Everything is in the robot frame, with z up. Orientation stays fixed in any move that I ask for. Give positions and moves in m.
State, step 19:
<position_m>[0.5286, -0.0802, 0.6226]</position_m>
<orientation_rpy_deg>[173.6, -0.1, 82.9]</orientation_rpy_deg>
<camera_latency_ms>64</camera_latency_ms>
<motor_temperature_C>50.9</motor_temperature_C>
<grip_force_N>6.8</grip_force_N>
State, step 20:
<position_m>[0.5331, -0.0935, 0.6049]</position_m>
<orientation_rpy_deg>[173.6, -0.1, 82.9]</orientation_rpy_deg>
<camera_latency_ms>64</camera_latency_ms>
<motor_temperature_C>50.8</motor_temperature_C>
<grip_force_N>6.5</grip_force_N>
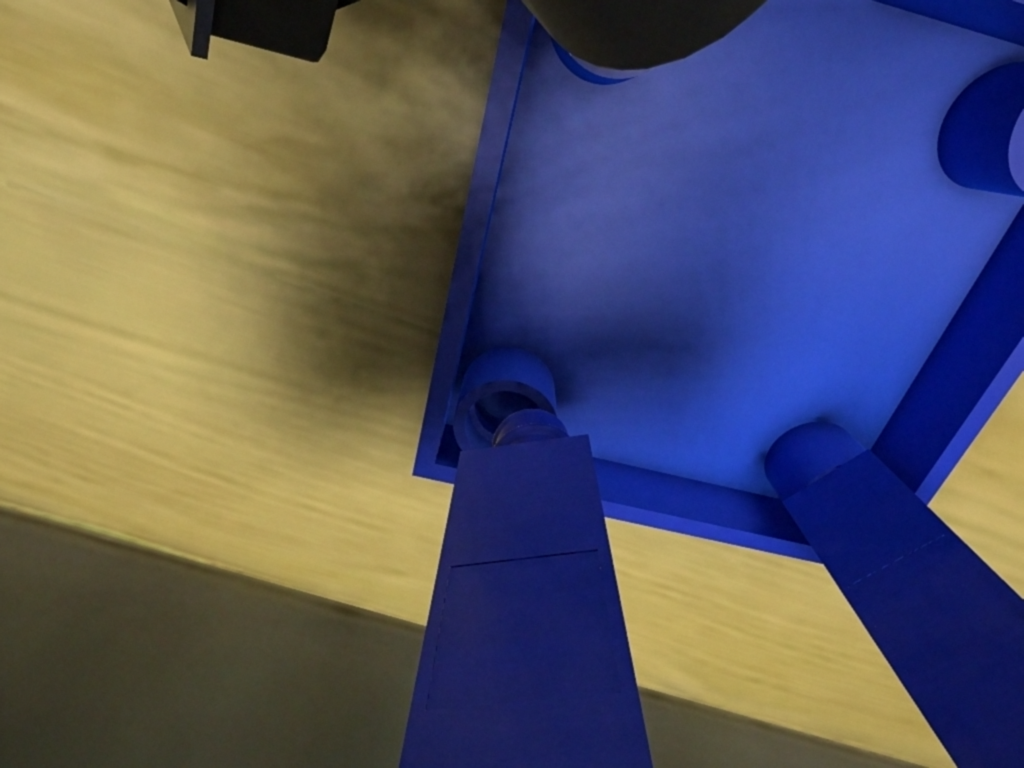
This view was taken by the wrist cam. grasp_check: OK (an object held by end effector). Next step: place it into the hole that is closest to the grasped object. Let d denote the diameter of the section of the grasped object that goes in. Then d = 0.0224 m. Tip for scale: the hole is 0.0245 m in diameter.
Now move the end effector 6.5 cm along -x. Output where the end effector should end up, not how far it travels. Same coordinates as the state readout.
[0.4681, -0.0935, 0.6049]
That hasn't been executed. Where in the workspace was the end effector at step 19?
[0.5286, -0.0802, 0.6226]
